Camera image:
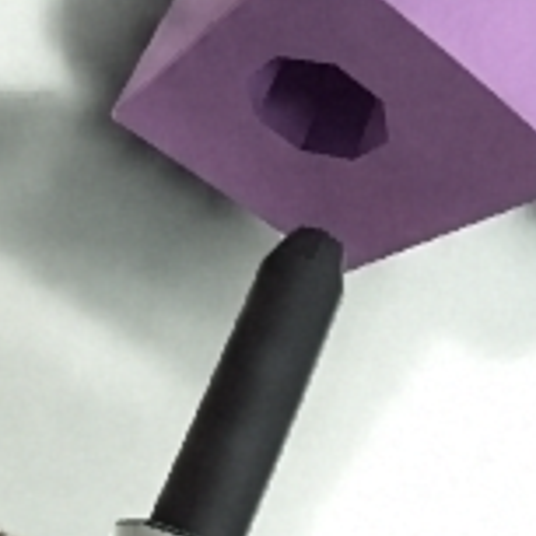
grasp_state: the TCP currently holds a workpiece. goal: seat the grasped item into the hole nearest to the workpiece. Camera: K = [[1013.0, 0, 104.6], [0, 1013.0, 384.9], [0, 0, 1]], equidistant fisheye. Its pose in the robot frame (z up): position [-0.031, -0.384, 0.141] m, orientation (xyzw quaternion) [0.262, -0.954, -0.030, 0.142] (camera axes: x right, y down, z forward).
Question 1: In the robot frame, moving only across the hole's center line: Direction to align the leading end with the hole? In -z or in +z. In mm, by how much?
+z, 2.6 mm
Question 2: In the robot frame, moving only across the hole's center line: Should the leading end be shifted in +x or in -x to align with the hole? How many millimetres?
+x, 6.0 mm
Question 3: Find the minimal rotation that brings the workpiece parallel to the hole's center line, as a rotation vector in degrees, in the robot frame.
[0, 0, 0]
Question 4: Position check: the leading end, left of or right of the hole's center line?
right
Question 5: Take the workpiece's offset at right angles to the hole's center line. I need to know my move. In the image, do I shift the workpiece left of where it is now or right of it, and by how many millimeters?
Left of it, 4.3 mm
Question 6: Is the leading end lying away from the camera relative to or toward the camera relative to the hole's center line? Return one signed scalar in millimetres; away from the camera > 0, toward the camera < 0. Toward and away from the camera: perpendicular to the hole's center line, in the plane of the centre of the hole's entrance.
5.0
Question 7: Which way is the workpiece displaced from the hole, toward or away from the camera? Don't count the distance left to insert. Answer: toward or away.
away
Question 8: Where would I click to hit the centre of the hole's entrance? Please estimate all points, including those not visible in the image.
[316, 110]
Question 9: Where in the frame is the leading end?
[318, 241]
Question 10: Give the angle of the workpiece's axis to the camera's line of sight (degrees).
60°
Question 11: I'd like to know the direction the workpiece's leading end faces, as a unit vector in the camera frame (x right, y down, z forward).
[0.41, -0.86, 0.31]
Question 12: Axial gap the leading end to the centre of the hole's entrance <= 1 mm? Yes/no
no
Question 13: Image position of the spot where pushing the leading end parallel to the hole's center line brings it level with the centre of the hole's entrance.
[350, 159]
